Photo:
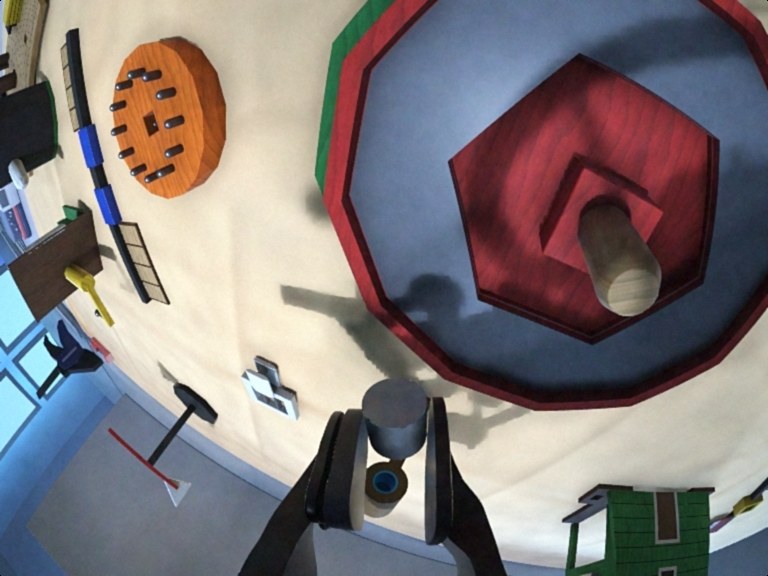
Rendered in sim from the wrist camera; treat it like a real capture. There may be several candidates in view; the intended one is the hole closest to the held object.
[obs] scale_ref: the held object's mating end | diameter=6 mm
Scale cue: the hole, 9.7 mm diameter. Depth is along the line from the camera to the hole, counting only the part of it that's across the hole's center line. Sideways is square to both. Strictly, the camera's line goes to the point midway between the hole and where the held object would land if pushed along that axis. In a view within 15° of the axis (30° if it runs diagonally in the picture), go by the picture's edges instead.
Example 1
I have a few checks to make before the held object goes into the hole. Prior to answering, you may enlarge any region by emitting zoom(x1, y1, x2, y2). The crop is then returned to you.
zoom(350, 410, 470, 530)
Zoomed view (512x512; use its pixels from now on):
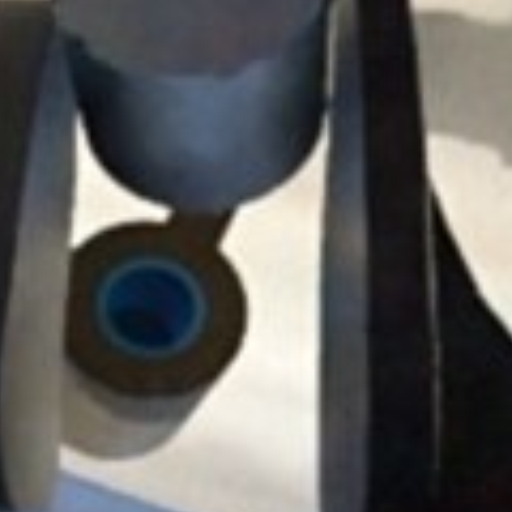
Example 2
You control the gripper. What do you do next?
Swing the held object's back end 14° to the right, pivoting on its leading end. Move the held object 2.3 mm toward the viewer. Then guide it straight in.
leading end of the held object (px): [213, 202]
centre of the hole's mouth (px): [151, 307]
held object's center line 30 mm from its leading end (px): [194, 22]
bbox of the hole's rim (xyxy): [106, 266, 195, 348]
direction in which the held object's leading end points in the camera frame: [0.08, 0.83, 0.54]
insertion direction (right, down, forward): [-0.13, 0.76, 0.63]
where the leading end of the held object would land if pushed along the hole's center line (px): [167, 293]
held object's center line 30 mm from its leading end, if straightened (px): [283, 60]
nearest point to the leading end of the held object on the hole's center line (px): [194, 219]
